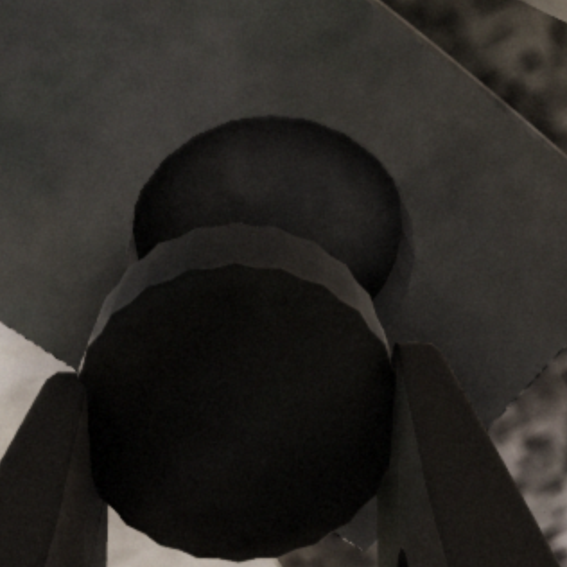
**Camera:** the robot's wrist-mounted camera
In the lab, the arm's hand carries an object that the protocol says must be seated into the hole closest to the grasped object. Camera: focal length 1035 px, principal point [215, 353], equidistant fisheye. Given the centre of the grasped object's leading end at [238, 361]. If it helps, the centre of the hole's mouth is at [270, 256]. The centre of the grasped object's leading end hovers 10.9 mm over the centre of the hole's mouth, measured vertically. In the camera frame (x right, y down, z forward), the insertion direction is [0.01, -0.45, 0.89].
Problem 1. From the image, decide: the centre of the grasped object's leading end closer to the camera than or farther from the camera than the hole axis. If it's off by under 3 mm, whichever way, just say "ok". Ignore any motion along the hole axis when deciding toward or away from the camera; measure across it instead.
farther
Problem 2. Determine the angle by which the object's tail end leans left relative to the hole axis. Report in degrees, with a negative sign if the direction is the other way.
0
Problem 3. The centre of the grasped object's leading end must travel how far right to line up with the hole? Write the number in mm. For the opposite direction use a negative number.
3.5
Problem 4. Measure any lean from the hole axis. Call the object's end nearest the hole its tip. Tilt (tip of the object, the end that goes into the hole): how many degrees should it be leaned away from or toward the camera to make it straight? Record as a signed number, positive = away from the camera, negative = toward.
-4°
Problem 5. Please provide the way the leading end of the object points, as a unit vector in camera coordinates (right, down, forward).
[0.02, -0.39, 0.92]
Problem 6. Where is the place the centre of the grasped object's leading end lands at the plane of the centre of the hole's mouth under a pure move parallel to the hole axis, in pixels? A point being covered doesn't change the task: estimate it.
[237, 309]
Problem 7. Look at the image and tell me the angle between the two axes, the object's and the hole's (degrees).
4°
